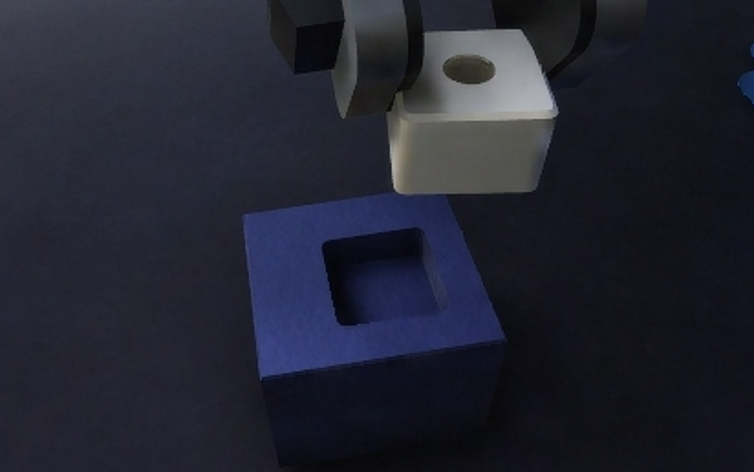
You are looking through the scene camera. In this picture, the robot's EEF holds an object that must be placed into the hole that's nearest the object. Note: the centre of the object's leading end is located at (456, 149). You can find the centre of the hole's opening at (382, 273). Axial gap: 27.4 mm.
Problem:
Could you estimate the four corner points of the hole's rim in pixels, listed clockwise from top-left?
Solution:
(319, 241), (422, 226), (453, 309), (338, 327)
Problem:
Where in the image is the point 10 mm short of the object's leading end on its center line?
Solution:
(466, 83)
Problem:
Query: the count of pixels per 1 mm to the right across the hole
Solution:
6.4
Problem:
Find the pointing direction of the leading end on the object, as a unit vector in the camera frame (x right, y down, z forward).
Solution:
[0.06, 0.67, 0.74]
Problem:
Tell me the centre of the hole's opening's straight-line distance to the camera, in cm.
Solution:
10.7 cm
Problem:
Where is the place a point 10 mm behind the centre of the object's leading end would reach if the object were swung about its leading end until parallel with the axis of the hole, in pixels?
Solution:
(464, 82)
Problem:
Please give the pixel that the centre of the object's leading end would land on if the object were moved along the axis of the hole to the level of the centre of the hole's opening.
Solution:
(439, 284)
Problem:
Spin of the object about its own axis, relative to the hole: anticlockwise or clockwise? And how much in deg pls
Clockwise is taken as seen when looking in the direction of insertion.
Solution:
9° clockwise
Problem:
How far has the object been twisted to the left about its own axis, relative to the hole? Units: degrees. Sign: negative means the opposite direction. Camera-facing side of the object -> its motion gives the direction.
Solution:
9
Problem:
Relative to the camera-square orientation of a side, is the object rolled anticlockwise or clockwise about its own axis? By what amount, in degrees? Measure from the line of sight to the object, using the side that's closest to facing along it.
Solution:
13° anticlockwise
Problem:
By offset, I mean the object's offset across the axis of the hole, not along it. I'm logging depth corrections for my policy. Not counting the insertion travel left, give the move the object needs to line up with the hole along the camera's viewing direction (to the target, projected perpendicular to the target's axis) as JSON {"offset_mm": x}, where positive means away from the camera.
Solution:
{"offset_mm": 1.2}
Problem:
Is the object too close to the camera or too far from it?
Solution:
Too close
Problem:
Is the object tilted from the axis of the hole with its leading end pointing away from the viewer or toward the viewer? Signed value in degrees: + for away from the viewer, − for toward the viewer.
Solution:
1
